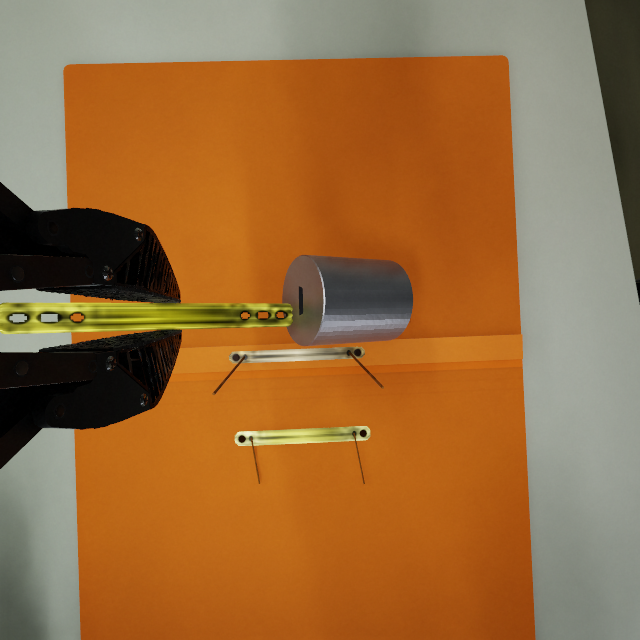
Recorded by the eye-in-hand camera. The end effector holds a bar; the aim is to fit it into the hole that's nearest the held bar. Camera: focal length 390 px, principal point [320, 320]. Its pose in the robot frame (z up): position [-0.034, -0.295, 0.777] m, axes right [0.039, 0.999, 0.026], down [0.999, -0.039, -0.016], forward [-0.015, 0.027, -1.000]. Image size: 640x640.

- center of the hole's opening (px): [300, 300]
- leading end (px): [292, 315]
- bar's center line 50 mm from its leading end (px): [205, 316]
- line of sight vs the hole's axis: 63°
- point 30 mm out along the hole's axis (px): [250, 300]
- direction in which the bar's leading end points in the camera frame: [0.88, -0.02, 0.48]
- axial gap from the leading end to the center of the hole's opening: 0.6 mm
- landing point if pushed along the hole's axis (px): [293, 314]

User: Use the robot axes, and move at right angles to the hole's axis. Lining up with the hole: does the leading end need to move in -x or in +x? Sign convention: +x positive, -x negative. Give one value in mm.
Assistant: -7.5

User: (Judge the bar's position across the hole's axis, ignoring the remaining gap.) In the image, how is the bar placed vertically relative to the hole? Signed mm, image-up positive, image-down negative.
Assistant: -8.1 mm

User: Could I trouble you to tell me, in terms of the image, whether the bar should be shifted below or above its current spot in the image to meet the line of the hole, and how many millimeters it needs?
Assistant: Above, 8.1 mm

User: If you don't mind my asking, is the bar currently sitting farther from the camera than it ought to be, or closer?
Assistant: farther

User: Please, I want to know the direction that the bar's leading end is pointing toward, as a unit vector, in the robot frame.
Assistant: [0.01, 0.89, -0.46]

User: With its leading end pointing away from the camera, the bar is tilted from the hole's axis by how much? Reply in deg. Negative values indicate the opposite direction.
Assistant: -1

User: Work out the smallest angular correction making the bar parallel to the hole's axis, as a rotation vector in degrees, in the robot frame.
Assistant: [-1, 0, 1]

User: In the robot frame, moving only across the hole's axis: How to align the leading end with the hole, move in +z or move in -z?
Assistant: +z
